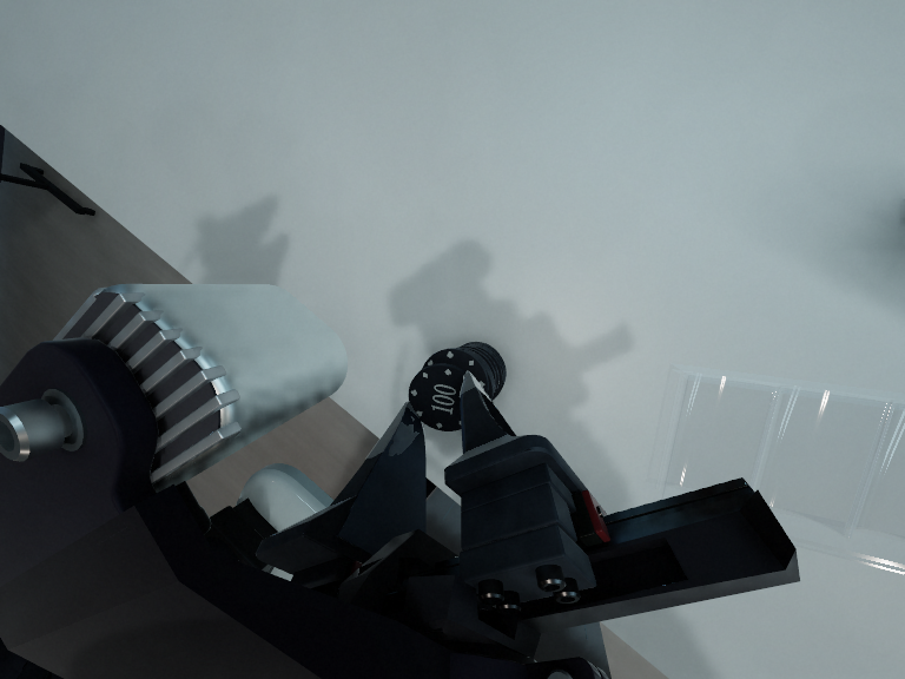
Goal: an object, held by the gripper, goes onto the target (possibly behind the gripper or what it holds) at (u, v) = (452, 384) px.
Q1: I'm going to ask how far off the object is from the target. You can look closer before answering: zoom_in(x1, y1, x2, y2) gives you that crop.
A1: zoom_in(380, 350, 530, 500)
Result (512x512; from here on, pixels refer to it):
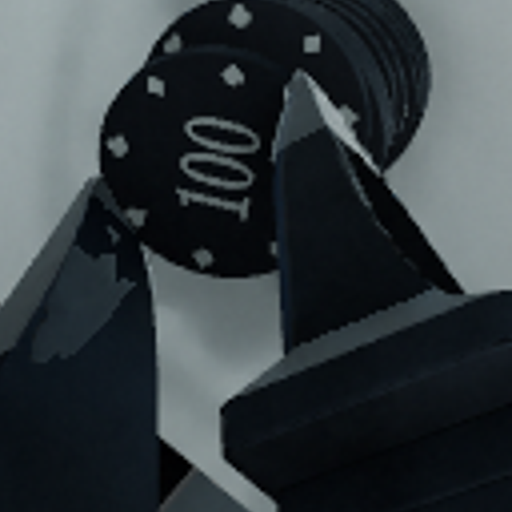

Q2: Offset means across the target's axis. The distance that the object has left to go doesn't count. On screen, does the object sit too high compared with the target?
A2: No

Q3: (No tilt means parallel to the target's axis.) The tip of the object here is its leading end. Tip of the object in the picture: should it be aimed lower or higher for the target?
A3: lower

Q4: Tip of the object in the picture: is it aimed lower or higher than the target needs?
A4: higher

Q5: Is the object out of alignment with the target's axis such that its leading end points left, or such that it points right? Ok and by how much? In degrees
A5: 7° left

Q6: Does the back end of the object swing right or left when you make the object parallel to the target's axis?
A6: left
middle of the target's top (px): (248, 116)
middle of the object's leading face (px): (221, 160)
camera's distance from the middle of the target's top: 16.6 cm
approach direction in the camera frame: [0.32, -0.13, 0.94]
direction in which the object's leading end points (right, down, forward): [0.19, -0.31, 0.93]
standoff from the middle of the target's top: 5 mm
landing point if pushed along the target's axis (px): (232, 150)
